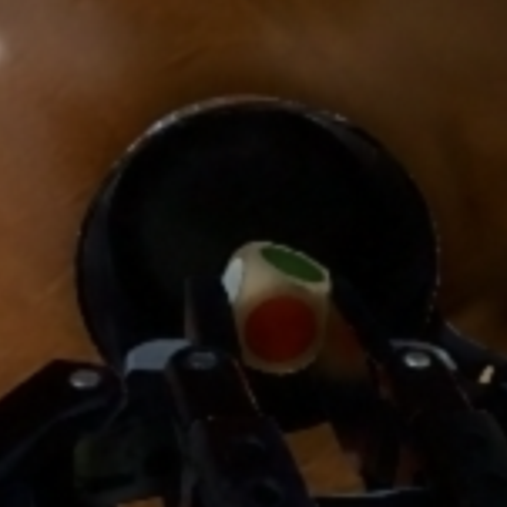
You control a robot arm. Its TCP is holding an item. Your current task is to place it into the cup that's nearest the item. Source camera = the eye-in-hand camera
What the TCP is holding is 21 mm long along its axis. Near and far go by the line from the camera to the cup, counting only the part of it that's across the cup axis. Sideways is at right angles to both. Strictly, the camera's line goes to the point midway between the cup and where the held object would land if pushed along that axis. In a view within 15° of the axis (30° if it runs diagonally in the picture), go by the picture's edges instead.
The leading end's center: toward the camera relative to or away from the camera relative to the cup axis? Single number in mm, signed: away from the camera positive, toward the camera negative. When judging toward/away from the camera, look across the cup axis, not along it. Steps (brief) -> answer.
Leading end at (265, 286), cup at (262, 281)
Gap along the axis ≈ 1.8 mm
Pushed straight in, it lands at (264, 283)
Its miss has a component of 1.8 px away from the camera
Scale that way ≈ 4.03 px/mm
Offset = 1.8 / 4.03 = 0.4 mm
Final answer: 0.4
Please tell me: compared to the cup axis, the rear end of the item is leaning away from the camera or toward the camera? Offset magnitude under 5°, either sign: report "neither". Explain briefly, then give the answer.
If it were straight, the item would be seen about 25° from end-on
It's seen about 26° from end-on
Its rear end leans 26 - 25 = 1° away from the camera, so its leading end points toward the camera
Final answer: neither
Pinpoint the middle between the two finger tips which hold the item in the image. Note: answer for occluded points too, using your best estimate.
(265, 317)
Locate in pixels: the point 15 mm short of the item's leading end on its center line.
(275, 315)
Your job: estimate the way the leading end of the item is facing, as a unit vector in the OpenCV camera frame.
[0.01, -0.34, 0.94]
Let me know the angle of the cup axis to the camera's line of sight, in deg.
24
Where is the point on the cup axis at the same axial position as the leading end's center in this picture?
(264, 284)
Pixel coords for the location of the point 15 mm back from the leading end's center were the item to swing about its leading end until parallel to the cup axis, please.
(275, 314)
